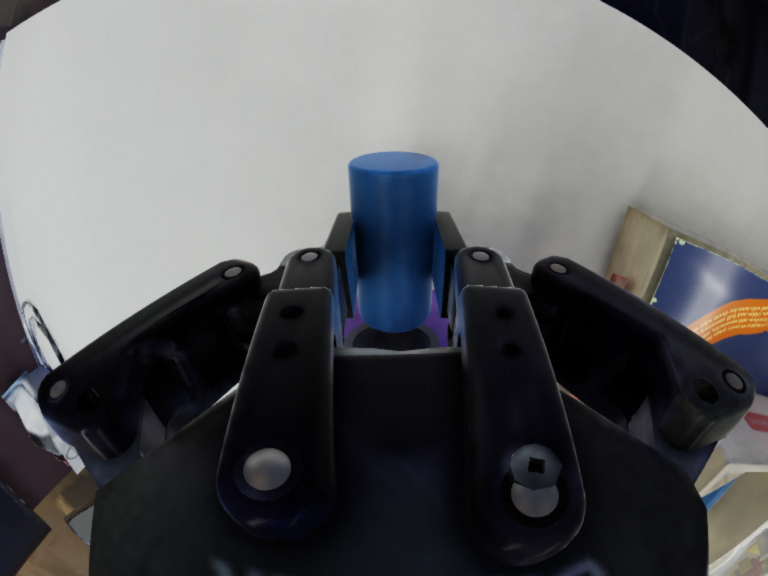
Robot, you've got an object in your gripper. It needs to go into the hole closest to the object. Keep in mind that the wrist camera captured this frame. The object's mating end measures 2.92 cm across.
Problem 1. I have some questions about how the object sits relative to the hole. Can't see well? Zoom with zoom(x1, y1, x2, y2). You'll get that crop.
zoom(230, 80, 570, 420)
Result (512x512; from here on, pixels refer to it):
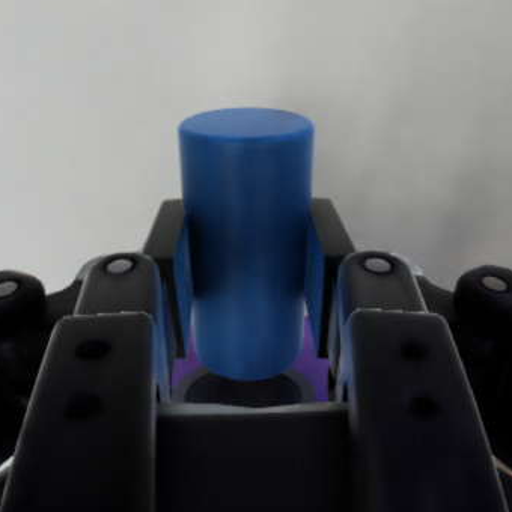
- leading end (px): [248, 345]
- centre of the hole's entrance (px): [243, 395]
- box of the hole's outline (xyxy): [184, 366, 302, 429]
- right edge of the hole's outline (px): [302, 393]
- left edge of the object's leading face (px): [194, 346]
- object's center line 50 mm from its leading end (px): [246, 166]
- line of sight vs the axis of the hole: 57°
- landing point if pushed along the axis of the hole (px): [248, 381]
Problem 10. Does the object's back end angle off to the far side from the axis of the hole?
no
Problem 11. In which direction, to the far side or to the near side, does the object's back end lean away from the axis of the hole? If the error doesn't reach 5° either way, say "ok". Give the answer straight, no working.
near side
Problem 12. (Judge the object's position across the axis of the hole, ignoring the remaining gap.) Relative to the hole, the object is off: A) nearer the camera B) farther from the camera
B
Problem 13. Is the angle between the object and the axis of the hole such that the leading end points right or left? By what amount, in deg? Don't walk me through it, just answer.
0°
